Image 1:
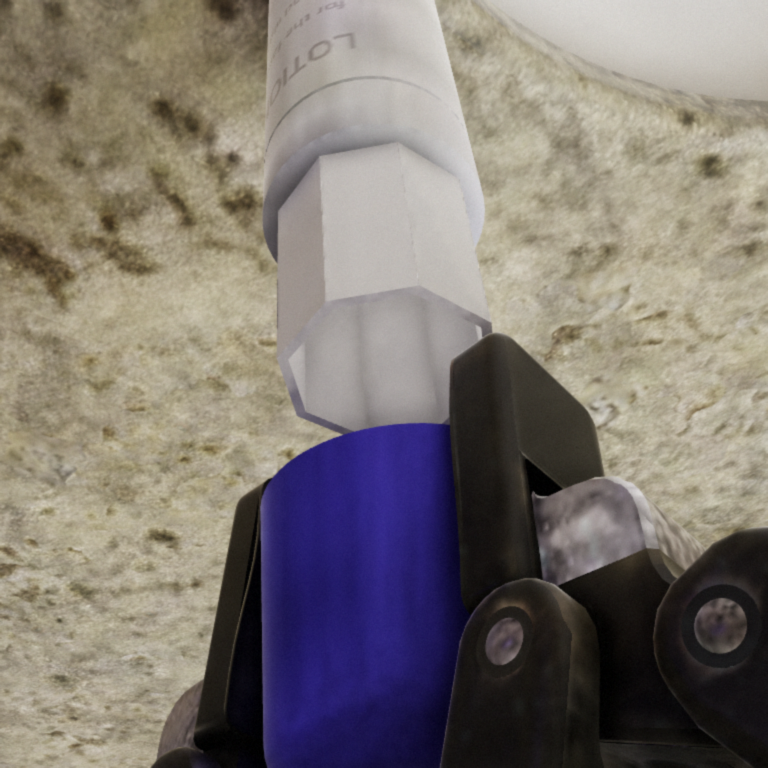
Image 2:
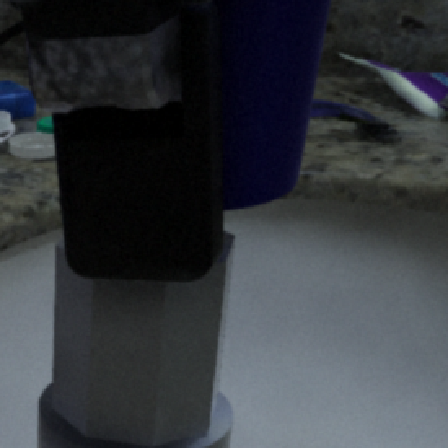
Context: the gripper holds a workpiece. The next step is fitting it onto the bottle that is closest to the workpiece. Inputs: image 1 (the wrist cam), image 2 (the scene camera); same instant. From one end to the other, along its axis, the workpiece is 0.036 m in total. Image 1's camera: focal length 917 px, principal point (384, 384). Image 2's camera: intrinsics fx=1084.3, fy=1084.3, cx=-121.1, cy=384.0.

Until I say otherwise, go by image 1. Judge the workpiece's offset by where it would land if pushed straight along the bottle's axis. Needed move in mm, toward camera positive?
9.0 mm
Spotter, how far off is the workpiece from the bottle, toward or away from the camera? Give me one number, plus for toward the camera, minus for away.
-9.0 mm
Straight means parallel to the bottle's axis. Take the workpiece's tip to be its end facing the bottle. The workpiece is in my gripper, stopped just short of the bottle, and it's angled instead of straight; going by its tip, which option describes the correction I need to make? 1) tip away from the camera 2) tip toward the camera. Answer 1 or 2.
1
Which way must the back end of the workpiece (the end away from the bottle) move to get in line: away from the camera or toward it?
Toward it
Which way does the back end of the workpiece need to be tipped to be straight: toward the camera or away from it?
The back end needs to be tipped toward the camera.
